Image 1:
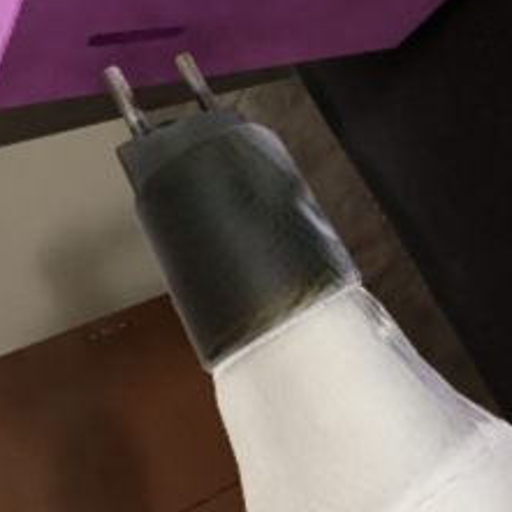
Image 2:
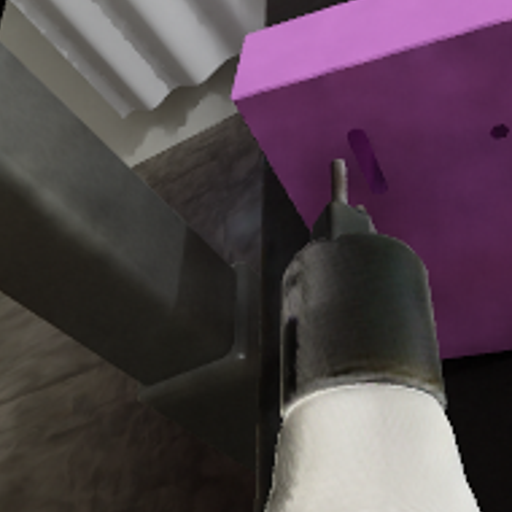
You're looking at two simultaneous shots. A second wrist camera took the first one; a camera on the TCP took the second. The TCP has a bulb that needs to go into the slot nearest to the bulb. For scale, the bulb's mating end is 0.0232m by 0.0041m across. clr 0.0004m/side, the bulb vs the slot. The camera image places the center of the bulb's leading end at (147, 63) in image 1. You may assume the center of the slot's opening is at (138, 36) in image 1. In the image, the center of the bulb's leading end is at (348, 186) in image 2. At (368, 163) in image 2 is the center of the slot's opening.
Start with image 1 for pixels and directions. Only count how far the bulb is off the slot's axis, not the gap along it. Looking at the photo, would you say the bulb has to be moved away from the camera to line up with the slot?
No

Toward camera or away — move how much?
7.2 mm toward the camera.

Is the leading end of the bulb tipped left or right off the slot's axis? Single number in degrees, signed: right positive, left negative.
-5

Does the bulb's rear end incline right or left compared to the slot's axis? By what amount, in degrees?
right, 5°

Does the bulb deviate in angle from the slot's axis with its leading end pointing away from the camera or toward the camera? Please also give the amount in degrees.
away, 1°
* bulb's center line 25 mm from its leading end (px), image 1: (195, 157)
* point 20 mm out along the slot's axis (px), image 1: (169, 115)
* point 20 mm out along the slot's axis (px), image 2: (367, 220)
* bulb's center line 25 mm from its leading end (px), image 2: (354, 263)
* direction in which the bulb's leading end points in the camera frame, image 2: [-0.03, -0.79, 0.61]
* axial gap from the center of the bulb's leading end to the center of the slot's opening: 3.5 mm
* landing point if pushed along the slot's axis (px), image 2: (349, 177)
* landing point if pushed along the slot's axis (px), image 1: (141, 50)

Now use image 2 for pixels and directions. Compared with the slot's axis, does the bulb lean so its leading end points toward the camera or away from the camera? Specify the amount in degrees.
toward, 2°

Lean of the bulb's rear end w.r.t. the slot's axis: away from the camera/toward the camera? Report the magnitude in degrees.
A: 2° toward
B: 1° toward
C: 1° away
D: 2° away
D
